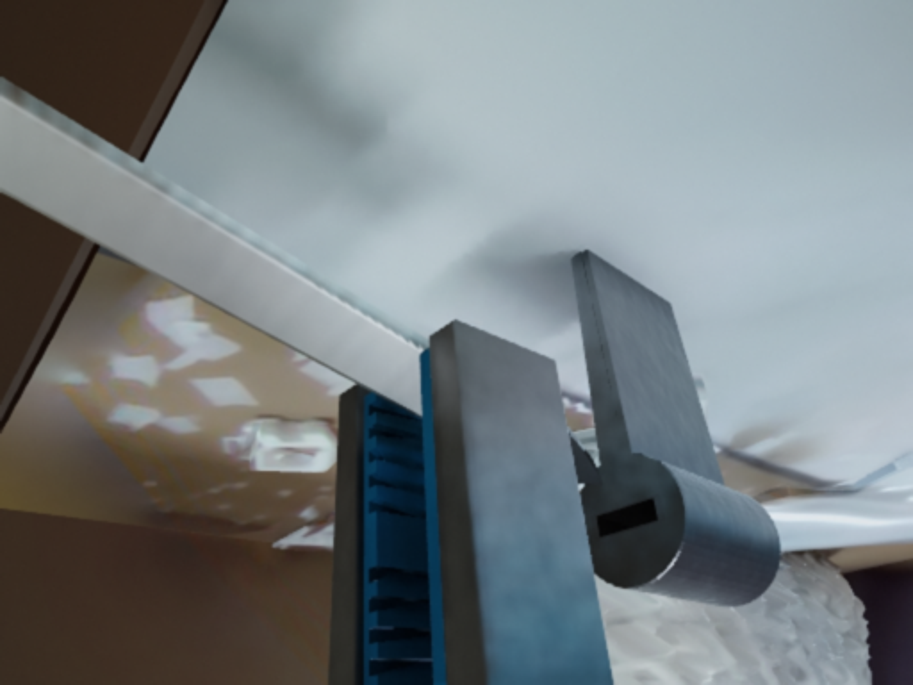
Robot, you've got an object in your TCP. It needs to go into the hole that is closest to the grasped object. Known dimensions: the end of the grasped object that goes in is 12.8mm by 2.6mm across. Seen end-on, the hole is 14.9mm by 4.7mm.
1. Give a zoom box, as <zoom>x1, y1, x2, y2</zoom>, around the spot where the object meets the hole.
<zoom>520, 340, 770, 590</zoom>
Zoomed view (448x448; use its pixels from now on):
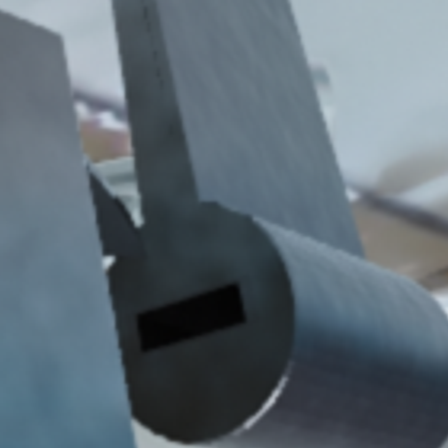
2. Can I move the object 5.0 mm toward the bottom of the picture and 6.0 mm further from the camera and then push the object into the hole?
No. Tilt the object's rear end 8.6 degrees toward the bottom of the picture and 6.9 degrees nearer to the camera, pivoting on its leading end. Roll it 17.3 degrees clockwise, as seen from its rear end. Then make that move, and guide it straight in.
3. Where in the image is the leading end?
[149, 259]
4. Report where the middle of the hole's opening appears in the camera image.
[188, 318]
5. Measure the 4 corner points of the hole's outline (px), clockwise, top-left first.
[135, 315], [238, 282], [246, 322], [141, 352]
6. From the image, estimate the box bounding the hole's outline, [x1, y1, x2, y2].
[135, 282, 246, 352]
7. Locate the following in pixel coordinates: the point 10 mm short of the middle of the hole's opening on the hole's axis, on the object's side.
[138, 303]
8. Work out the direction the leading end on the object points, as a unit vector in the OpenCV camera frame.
[0.75, 0.47, 0.47]
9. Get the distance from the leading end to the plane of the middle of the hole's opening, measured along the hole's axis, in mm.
17.9
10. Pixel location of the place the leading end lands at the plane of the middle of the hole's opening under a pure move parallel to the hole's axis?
[241, 290]
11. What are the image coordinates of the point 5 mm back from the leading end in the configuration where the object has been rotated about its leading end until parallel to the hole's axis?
[120, 250]
